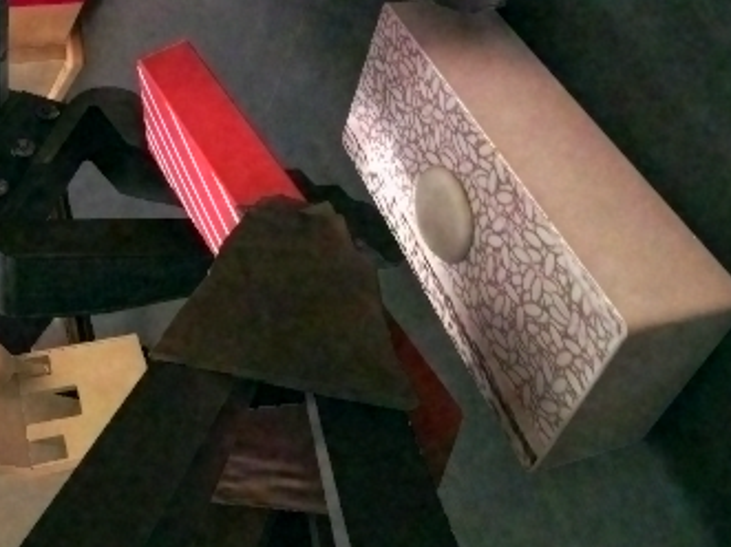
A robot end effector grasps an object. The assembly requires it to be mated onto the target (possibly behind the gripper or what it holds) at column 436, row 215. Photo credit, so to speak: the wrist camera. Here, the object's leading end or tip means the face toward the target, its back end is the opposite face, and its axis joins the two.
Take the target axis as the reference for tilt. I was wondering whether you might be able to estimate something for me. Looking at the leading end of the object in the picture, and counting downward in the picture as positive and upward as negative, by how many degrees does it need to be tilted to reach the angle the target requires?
+16°

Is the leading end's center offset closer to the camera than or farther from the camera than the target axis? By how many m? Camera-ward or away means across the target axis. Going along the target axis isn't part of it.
Farther, 0.003 m

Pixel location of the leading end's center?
(297, 236)

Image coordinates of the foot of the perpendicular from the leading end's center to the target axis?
(306, 237)

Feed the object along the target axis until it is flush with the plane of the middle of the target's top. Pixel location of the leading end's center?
(425, 215)
